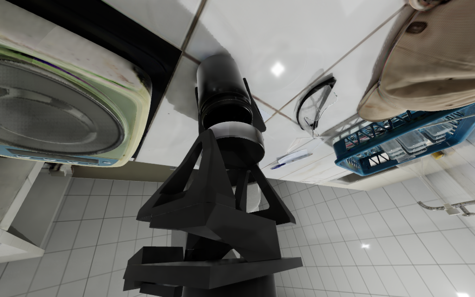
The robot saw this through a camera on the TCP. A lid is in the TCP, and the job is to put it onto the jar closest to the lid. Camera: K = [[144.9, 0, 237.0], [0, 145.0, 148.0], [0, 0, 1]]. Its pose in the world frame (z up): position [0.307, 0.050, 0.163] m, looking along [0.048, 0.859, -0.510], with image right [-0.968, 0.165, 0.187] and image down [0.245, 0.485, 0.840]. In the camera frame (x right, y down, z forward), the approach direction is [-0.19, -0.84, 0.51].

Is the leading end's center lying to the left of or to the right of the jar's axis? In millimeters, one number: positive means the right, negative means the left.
0
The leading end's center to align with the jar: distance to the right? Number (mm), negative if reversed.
0
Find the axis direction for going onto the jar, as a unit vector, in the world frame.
[0.00, 0.00, -1.00]
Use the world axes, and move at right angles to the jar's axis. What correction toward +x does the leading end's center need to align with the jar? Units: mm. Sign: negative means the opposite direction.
0
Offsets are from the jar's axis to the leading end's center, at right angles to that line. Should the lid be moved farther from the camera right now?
No
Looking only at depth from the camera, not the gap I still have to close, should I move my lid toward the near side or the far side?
Toward the near side.
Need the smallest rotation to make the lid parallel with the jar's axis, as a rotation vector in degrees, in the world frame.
[-5, -10, 0]
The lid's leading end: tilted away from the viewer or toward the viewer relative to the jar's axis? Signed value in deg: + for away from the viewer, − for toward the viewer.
5
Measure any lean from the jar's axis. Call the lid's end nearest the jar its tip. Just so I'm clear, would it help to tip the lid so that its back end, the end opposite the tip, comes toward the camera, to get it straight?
No
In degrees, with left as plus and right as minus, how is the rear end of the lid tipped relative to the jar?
+10°
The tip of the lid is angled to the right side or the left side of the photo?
It is angled to the right side.
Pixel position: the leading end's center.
(232, 142)
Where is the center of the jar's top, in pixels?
(228, 123)
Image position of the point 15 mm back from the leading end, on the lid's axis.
(232, 154)
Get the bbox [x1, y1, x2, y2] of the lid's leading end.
[202, 120, 263, 158]
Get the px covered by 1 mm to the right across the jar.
0.9
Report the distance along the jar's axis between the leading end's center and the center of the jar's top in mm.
26 mm
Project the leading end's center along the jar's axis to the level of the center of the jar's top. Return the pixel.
(229, 124)
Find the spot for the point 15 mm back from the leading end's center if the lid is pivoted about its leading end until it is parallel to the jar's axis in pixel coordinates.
(235, 154)
